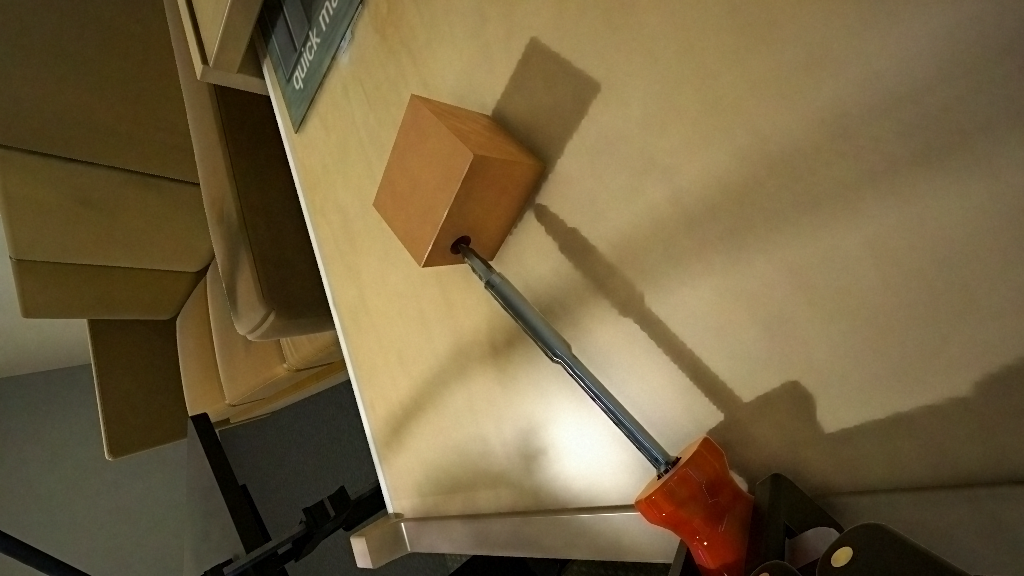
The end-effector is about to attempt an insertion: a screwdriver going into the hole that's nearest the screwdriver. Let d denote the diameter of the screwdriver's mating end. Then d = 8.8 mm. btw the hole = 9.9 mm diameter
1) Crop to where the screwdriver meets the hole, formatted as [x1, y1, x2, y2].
[410, 210, 510, 310]
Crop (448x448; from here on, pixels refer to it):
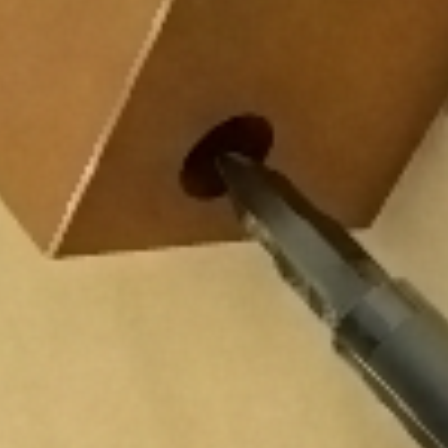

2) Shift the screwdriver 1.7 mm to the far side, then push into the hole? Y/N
No. Swing the screwdriver's back end 2.2 degrees left, pivoting on its leading end. Then make that move, and guide it straight in.
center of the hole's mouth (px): [227, 157]
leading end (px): [220, 154]
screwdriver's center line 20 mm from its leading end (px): [358, 301]
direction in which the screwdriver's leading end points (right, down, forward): [-0.63, -0.66, 0.40]

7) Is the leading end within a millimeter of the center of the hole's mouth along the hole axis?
yes
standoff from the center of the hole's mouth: 0.4 mm
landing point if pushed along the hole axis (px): [218, 151]
